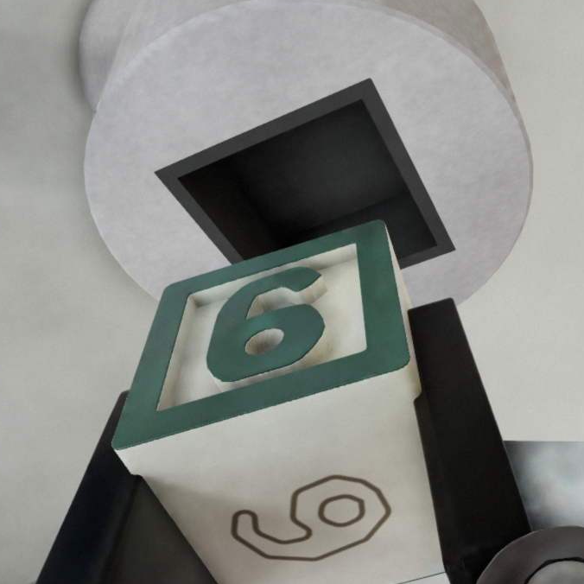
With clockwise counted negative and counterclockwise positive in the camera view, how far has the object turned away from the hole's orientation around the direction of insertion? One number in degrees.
-8°
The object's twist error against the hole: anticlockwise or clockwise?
The twist error is clockwise.
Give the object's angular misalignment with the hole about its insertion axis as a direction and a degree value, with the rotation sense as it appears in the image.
clockwise 8 deg
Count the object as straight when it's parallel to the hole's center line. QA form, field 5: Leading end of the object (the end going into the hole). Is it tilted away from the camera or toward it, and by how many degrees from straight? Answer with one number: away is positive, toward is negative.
15°
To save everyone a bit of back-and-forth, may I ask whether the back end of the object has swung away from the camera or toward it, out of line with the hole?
Toward
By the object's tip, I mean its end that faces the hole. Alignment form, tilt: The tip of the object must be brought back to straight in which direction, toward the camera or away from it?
The tip must be brought back 15° toward the camera.
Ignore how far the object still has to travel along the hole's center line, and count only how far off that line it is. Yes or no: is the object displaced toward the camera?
Yes
